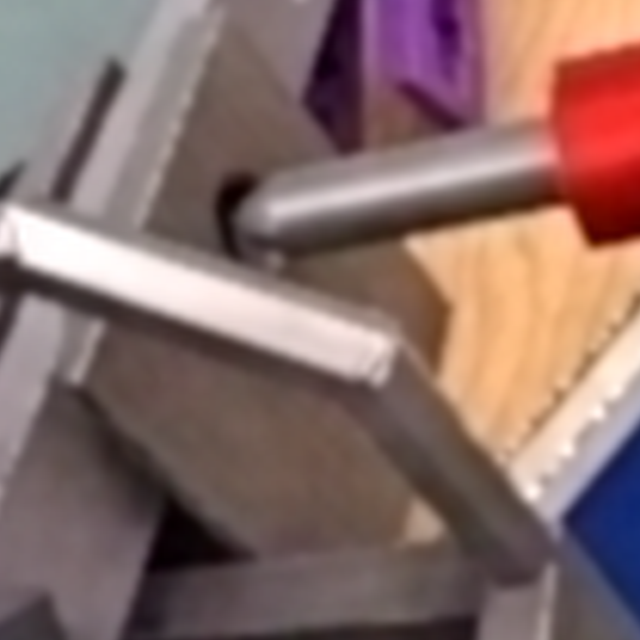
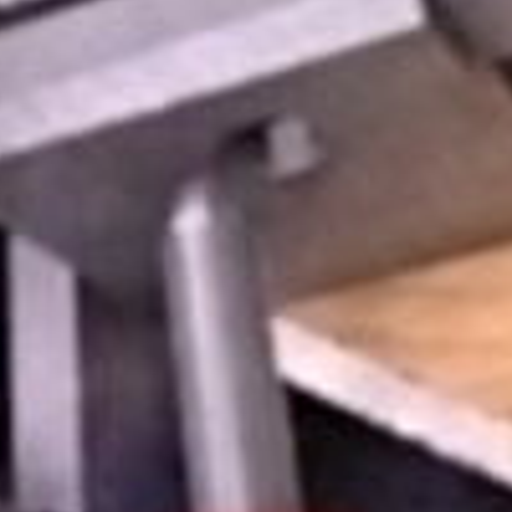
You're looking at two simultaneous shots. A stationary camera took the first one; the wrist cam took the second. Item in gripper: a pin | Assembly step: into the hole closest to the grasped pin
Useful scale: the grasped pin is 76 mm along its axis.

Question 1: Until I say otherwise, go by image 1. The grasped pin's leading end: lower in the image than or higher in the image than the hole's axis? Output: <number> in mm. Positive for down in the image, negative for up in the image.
0.0
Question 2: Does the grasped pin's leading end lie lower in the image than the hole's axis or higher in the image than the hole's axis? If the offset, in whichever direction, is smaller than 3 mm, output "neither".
neither
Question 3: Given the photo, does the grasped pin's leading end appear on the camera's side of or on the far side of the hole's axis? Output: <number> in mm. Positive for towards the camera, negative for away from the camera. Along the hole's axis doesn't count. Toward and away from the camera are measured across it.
6.7
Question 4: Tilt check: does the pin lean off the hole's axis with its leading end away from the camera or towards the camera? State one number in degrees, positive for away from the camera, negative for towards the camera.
-4
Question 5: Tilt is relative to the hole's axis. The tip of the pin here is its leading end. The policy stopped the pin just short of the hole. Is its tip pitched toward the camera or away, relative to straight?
Its tip is pitched toward the camera.
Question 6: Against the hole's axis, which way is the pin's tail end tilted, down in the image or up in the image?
down
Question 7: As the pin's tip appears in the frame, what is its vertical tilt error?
Tip tilted up
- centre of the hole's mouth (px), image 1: (249,224)
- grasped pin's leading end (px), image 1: (247,225)
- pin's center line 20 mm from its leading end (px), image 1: (440,185)
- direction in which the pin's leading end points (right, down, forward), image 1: [-0.79, 0.19, 0.58]
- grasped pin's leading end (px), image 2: (204,185)
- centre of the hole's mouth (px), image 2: (272,147)
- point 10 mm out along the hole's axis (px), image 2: (282,246)
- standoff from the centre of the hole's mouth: 4.1 mm
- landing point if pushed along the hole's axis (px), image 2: (201,144)
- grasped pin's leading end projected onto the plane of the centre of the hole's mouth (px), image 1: (212,235)
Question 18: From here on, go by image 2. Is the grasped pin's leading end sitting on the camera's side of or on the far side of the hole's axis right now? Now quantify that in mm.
1.8 mm to the camera's side
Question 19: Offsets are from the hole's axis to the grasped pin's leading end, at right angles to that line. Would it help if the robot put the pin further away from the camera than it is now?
Yes
